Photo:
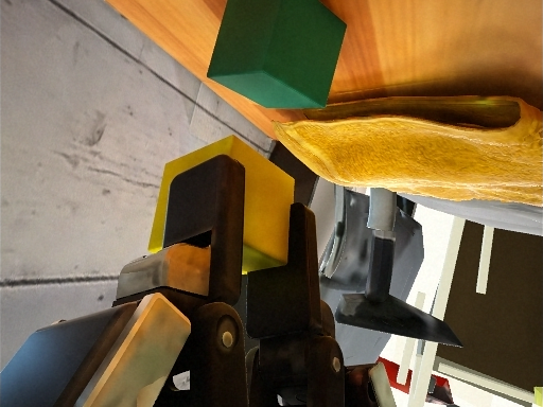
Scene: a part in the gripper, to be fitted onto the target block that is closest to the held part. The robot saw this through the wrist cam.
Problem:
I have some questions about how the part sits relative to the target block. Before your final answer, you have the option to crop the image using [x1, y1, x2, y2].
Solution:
[110, 20, 360, 270]
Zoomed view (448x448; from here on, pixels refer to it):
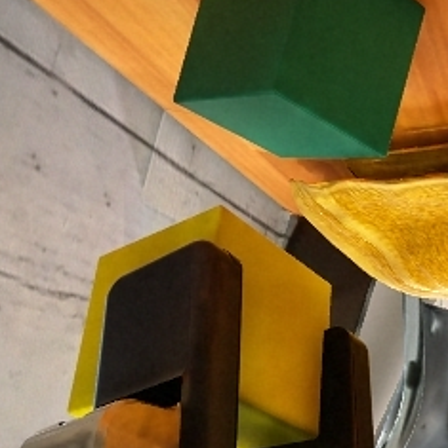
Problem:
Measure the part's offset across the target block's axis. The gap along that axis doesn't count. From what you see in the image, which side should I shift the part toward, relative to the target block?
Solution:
The right
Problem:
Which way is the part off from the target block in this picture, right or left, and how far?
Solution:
Left, 4.2 mm
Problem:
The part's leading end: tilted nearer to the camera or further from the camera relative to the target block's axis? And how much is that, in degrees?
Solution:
further, 26°
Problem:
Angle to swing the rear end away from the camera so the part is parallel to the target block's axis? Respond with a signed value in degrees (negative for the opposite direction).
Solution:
+26
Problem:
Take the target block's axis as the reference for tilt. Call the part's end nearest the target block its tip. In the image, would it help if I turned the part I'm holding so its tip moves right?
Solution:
Yes
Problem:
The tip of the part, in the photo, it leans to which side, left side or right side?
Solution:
left
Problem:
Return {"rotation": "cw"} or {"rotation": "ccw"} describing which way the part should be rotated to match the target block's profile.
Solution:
{"rotation": "ccw"}
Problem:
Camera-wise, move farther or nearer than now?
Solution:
Farther
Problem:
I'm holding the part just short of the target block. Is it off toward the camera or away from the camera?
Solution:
It's off toward the camera.
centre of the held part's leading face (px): (216, 270)
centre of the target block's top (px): (278, 130)
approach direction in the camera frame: [0.26, -0.97, 0.04]
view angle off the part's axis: 60°
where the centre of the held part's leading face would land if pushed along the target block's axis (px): (258, 115)
